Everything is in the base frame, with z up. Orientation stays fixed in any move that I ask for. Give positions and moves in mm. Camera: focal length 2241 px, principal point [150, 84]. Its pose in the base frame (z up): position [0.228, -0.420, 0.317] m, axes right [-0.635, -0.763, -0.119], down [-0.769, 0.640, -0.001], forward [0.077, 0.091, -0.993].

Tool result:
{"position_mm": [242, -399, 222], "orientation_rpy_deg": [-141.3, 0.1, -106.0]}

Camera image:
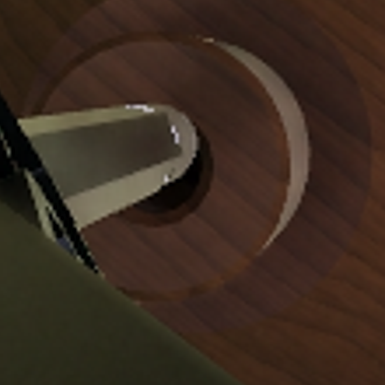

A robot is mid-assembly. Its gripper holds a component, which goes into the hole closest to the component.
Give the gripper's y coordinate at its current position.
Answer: -399
